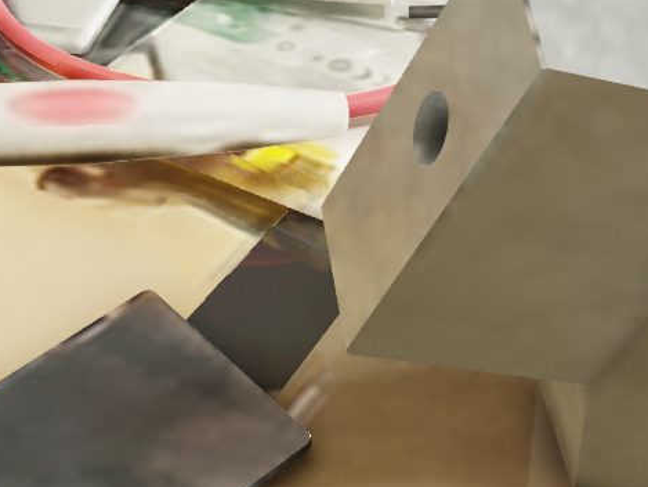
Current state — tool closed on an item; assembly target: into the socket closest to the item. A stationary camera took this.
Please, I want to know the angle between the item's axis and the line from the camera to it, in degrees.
72°
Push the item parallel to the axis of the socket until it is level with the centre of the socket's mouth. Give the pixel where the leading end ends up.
[430, 130]
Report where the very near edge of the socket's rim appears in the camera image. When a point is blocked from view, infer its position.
[447, 131]
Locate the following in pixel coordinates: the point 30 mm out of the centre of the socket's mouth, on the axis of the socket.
[232, 90]
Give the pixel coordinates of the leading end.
[342, 113]
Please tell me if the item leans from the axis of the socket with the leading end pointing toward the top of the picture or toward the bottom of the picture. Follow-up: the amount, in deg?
up, 12°
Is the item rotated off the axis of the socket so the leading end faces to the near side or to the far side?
near side
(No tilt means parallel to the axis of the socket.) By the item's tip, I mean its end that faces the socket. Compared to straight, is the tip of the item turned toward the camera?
Yes
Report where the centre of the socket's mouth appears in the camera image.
[430, 128]
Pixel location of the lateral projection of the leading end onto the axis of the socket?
[341, 111]
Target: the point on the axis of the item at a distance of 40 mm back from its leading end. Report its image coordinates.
[52, 123]
